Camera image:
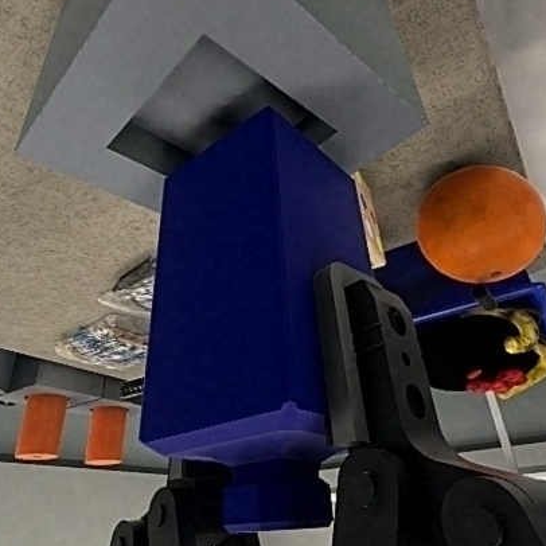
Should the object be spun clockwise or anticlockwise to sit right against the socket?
anticlockwise
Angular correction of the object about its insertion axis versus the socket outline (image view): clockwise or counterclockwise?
counterclockwise
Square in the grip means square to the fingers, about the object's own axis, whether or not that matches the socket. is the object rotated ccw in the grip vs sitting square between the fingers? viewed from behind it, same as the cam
no
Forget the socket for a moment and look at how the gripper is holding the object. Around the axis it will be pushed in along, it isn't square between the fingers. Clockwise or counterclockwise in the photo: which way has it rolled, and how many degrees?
clockwise, 6 degrees
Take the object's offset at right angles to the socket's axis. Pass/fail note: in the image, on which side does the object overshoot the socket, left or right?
Right
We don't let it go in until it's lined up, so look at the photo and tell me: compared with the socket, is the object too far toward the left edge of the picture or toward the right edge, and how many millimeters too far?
Toward the right edge, 12 mm
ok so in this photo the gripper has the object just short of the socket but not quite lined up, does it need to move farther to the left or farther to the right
farther to the left
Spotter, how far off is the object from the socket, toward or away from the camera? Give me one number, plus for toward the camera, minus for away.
-14 mm
